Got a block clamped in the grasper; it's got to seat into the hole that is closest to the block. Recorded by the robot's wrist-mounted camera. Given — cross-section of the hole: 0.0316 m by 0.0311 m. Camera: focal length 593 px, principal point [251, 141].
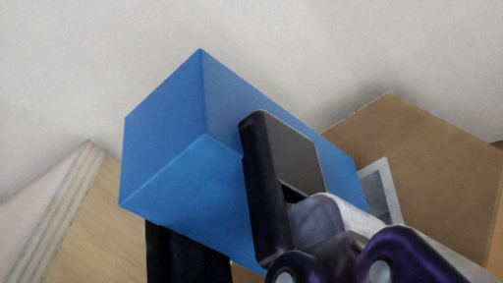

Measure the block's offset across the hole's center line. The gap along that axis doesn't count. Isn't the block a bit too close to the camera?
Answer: No
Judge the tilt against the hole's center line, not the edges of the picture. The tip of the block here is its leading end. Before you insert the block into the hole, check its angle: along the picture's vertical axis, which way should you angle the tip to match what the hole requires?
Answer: Down
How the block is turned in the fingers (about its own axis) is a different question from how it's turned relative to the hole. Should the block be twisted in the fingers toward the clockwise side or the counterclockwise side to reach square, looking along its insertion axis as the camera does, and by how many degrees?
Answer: the clockwise side, 3 degrees
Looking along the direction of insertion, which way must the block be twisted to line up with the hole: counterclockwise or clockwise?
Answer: clockwise
